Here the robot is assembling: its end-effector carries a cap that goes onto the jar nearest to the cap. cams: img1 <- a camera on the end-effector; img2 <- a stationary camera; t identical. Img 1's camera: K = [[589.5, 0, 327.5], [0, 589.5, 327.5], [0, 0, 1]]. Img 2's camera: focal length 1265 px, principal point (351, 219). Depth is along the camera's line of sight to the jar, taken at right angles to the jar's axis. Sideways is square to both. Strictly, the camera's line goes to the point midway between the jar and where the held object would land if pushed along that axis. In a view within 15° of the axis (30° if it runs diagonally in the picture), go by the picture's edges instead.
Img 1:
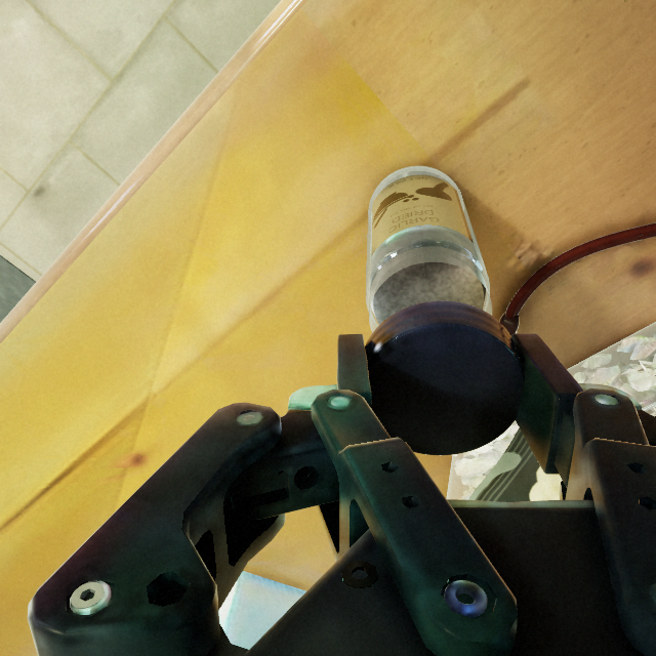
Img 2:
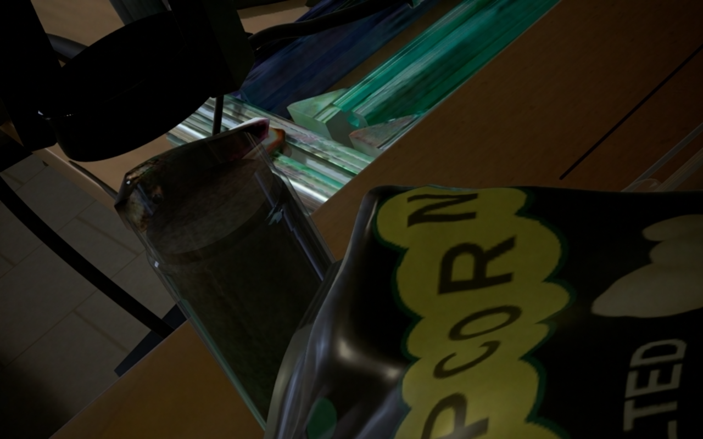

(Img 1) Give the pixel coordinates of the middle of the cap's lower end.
(437, 368)
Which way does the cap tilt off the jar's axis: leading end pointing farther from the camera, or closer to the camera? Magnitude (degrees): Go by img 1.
Farther, 2.3 deg
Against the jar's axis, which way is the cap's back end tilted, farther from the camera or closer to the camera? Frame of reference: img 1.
Closer
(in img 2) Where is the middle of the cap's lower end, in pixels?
(144, 105)
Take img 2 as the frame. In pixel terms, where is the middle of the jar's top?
(208, 204)
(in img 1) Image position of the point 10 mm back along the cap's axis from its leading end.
(440, 389)
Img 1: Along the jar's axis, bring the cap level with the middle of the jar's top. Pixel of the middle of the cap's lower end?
(429, 307)
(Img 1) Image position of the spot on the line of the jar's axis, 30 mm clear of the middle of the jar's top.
(435, 356)
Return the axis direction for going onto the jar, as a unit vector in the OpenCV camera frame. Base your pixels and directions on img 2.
[0.41, 0.74, 0.53]
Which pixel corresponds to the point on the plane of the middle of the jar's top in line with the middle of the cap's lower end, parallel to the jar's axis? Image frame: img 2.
(209, 208)
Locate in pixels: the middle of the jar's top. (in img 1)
(428, 303)
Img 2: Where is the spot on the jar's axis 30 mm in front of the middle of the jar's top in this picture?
(150, 112)
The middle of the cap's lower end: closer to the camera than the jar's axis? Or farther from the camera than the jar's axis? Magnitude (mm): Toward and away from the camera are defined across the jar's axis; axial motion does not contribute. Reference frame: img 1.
Farther, 1.9 mm
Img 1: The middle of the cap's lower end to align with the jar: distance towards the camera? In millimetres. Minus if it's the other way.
1.9
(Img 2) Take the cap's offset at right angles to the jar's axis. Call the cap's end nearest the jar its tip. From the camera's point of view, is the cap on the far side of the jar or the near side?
The near side
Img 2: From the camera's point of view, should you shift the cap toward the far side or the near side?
The far side
